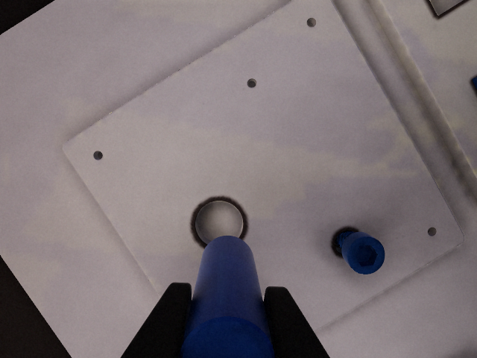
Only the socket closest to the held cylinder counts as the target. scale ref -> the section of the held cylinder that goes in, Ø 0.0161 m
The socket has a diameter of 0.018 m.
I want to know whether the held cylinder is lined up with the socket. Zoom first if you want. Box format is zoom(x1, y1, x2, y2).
zoom(150, 118, 390, 358)
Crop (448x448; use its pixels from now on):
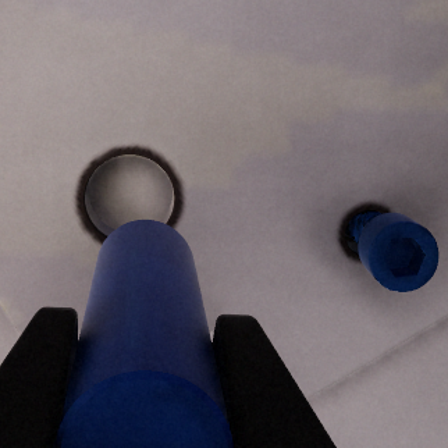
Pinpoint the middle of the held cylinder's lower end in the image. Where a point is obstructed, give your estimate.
(145, 267)
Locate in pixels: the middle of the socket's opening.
(129, 199)
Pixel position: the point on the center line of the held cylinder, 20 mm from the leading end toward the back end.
(146, 319)
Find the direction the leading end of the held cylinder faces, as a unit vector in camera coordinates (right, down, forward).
[-0.03, -0.11, 0.99]
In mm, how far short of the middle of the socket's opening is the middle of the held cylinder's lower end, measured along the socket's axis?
Hard to tell when looking along the axis: roughly 24 to 38 mm. A look from the side would settle it.
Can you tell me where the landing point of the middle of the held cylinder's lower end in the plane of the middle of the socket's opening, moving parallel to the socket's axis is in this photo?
(145, 222)
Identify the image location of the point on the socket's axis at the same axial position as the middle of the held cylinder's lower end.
(125, 237)
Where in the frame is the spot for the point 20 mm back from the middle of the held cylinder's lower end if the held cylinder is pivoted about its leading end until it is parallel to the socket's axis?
(145, 316)
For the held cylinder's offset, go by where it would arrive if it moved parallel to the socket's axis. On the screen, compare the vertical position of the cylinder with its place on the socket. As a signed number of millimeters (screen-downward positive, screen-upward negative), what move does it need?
-4.8 mm
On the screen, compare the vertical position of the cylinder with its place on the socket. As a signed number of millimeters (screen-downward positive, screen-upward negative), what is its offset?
+4.8 mm
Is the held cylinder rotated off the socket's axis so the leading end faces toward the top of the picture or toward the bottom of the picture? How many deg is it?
1° up
